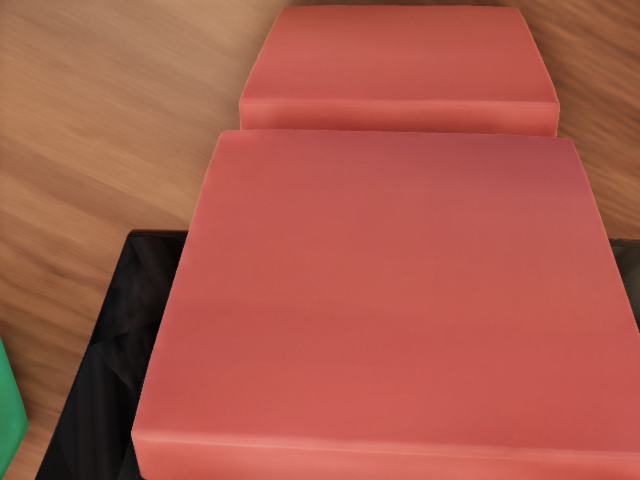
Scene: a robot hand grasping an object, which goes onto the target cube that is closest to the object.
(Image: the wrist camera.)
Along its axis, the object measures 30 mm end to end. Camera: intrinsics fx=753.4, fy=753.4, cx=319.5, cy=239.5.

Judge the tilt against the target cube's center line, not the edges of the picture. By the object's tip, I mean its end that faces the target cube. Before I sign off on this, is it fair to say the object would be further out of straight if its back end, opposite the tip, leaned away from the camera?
Yes
